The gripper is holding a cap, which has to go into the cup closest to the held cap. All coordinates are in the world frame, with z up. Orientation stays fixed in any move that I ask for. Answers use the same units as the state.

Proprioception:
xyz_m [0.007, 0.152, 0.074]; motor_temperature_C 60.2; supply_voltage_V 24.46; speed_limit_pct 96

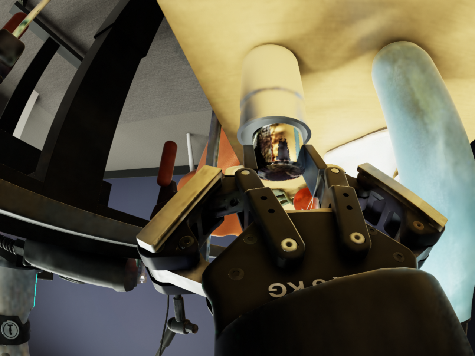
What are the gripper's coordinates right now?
[0.007, 0.152, 0.074]
